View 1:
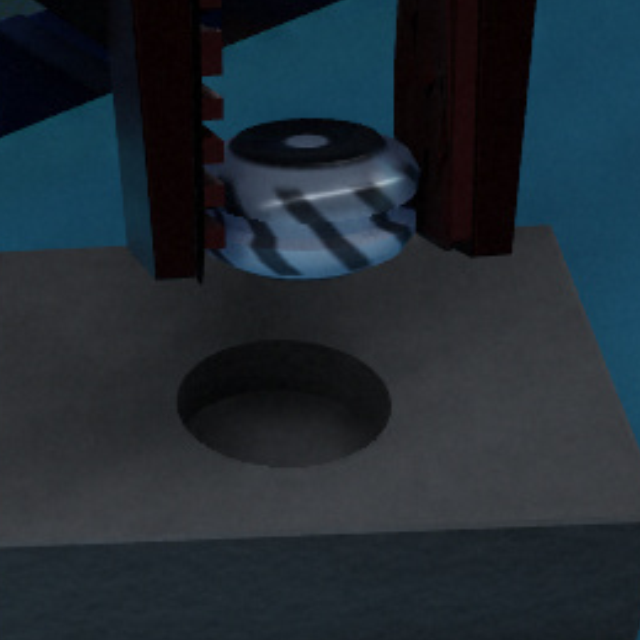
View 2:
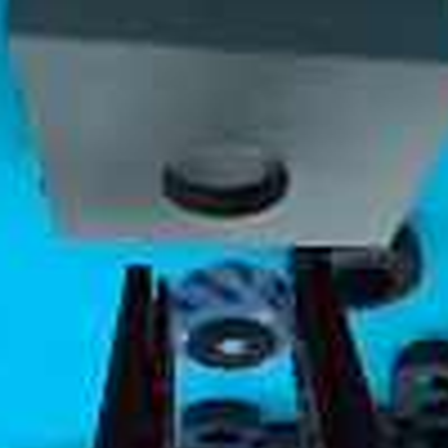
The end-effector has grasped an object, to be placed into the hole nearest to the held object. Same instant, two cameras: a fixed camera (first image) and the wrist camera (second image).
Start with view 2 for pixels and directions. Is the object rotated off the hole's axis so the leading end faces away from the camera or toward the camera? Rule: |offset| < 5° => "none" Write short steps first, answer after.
Leading end at (230, 290)
10 mm back along its center line: (232, 337)
If it were straight, that would be at (231, 342)
The difference has a component of 4.6 px toward the camera
At about 2.26 px/mm, that's 4.6 / 2.26 = 2.0 mm
Its rear end leans asin(2.0 / 10) = 12° that way, so its leading end points away from the camera
So: Away
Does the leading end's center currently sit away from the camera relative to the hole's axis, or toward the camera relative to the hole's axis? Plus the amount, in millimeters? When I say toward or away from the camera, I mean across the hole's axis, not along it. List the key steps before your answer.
View 2: leading end at (230, 290), hole at (226, 184)
View 1: leading end at (302, 254), hole at (283, 401)
Let g be the gap along the axis, d the offset away from view 2's camera, and s the offset to the right in view 2
s ≈ 0.2 mm
In view 2 it looks 18.5 mm out along the axis: 0.83 g + 0.55 d = 18.5
In view 1 it looks 15.1 mm out along the axis: 0.8 g - 0.58 d + 0.14 s = 15.1
Solving: g = 20.6 mm, d = 2.5 mm
So: Away, 2.5 mm
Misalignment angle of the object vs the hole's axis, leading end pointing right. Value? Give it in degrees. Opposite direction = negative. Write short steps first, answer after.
Leading end at (230, 290)
10 mm back along its center line: (232, 337)
If it were straight, that would be at (231, 342)
The difference has a component of 0.8 px right
At about 5.85 px/mm, that's 0.8 / 5.85 = 0.1 mm
Its rear end leans asin(0.1 / 10) = 1° that way, so its leading end points left
So: -1
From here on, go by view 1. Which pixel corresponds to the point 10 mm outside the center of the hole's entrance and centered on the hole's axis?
(288, 326)
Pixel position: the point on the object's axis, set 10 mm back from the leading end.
(306, 159)
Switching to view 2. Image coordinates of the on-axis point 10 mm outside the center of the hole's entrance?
(227, 231)
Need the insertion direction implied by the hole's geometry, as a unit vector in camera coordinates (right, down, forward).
[-0.06, -0.92, 0.38]
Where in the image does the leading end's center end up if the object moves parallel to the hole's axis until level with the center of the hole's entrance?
(227, 192)
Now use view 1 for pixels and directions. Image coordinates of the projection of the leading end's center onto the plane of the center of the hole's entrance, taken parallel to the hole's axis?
(289, 414)
